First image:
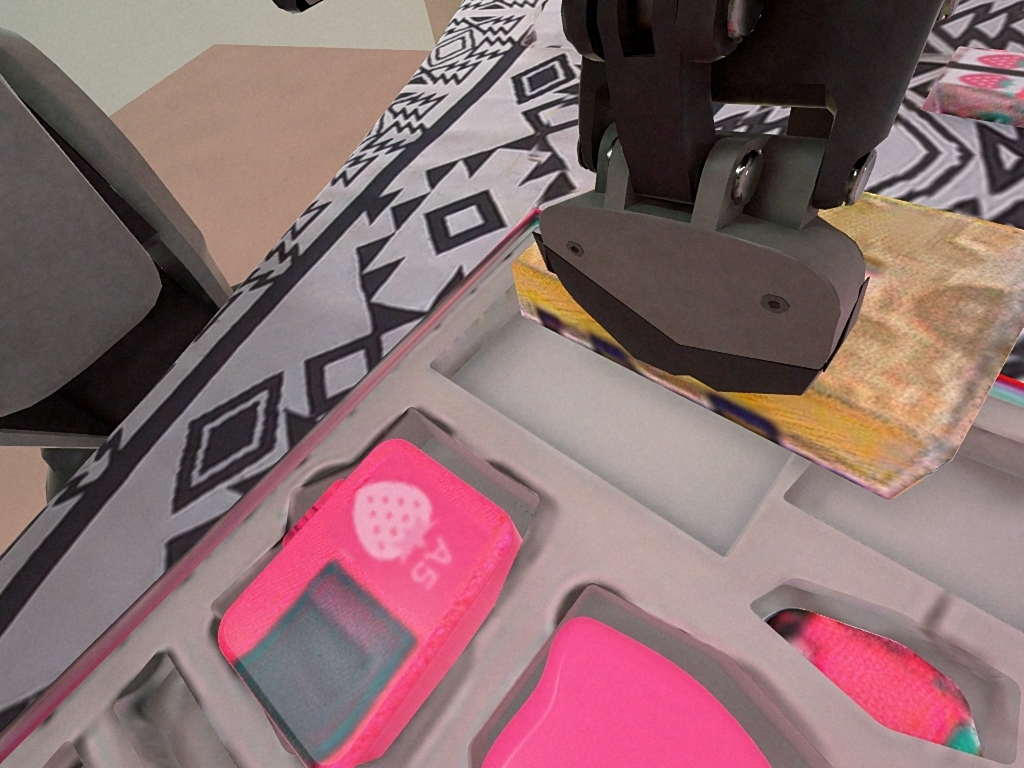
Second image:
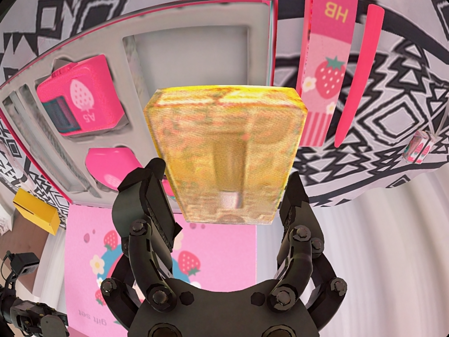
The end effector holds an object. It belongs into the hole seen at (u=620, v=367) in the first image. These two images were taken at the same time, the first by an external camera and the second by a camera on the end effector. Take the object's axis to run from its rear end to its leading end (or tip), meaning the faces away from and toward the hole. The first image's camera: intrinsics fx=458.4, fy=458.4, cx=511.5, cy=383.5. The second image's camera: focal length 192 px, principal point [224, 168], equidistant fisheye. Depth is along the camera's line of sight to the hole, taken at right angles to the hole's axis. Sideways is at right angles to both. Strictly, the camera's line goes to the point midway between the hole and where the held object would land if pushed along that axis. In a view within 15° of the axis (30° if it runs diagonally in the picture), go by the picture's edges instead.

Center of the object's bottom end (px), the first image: [739, 309]
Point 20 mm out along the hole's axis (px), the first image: [623, 334]
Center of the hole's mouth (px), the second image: [194, 113]
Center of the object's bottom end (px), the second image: [227, 162]
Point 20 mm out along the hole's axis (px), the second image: [189, 129]
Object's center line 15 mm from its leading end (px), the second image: [227, 177]
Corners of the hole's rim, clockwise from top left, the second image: [121, 37], [252, 21], [246, 169], [164, 170]
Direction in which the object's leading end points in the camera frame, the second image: [0.01, -0.74, 0.67]
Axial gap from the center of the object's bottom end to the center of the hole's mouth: 24.6 mm
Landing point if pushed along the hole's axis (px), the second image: [228, 140]
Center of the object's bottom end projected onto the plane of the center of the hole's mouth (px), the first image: [722, 354]
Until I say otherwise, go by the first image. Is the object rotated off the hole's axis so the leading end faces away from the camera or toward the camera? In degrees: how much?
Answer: 1.2 degrees toward
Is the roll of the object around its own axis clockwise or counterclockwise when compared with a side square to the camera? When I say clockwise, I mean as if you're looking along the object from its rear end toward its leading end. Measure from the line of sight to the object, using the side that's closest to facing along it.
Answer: Clockwise
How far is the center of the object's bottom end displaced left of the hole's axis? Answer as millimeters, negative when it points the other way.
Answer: -34.2
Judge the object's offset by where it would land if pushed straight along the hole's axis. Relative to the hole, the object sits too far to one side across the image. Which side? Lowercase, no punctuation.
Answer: right
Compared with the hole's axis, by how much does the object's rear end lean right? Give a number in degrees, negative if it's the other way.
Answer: -0.4
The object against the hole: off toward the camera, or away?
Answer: away
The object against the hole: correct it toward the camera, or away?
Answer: toward the camera
